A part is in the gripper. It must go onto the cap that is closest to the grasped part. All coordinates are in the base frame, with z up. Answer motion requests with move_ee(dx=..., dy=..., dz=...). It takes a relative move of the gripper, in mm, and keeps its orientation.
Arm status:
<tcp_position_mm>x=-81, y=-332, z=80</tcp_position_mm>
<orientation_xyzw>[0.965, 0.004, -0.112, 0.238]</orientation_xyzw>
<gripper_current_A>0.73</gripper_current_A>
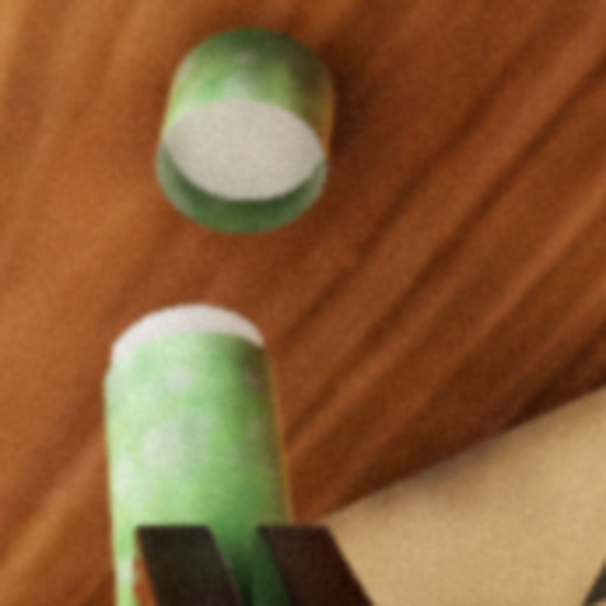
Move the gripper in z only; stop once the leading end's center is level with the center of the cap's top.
move_ee(dx=0, dy=0, dz=-20)
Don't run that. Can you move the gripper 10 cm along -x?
move_ee(dx=-100, dy=0, dz=0)
